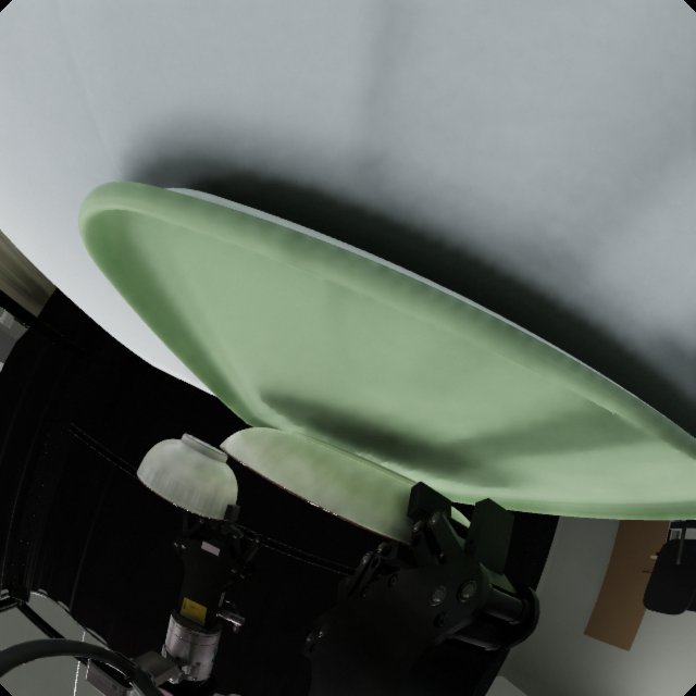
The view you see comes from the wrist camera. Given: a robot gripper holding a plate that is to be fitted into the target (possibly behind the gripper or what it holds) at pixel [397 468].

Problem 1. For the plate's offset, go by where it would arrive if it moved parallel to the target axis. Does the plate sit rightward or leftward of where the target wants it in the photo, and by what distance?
Leftward, 19.1 mm
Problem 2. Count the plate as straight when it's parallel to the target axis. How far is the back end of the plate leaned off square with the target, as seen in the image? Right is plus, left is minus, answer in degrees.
-4.2°
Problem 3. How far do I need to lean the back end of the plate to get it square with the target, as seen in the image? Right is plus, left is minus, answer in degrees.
4.2°
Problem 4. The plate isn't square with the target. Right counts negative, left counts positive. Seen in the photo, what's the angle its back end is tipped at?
4.2°
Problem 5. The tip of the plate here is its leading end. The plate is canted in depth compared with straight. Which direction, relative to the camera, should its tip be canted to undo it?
Toward the camera
